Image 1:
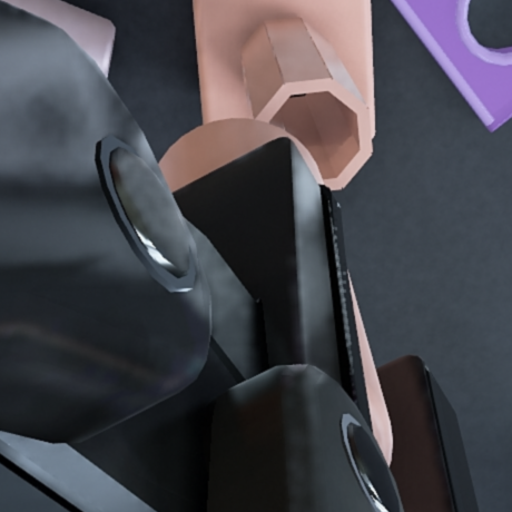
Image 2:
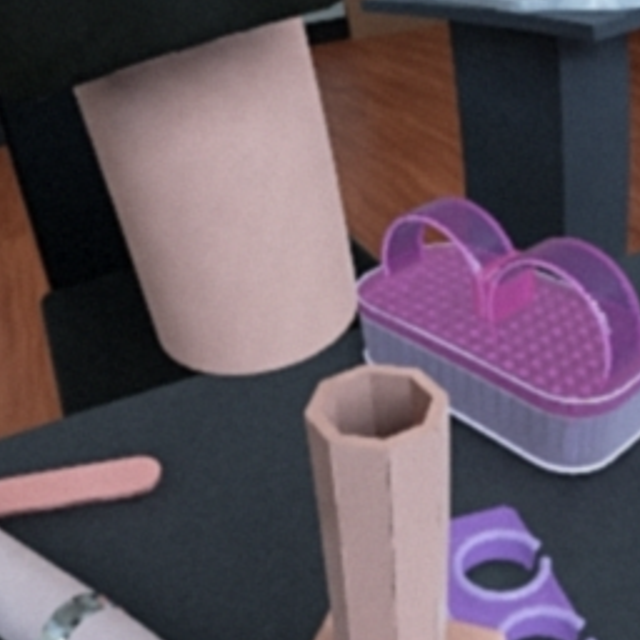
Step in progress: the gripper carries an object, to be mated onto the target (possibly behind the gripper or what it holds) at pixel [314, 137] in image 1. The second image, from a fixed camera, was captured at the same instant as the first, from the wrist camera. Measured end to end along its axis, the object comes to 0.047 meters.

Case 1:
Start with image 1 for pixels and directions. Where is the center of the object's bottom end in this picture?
(237, 200)
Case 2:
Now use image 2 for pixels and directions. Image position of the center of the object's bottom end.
(256, 308)
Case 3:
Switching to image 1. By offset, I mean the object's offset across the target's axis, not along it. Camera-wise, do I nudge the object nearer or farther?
nearer
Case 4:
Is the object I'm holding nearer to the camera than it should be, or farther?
It's farther than it should be.
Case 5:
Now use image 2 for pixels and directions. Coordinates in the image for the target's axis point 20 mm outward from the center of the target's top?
(354, 206)
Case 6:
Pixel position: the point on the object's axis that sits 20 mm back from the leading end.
(200, 99)
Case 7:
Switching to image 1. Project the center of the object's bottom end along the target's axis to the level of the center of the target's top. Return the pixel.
(234, 171)
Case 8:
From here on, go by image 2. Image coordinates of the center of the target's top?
(376, 404)
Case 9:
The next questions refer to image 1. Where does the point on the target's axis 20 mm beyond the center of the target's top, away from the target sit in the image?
(332, 188)
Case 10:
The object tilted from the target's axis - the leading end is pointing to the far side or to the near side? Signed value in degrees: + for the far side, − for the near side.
-6
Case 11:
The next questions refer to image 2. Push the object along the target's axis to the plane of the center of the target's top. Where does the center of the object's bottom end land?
(275, 411)
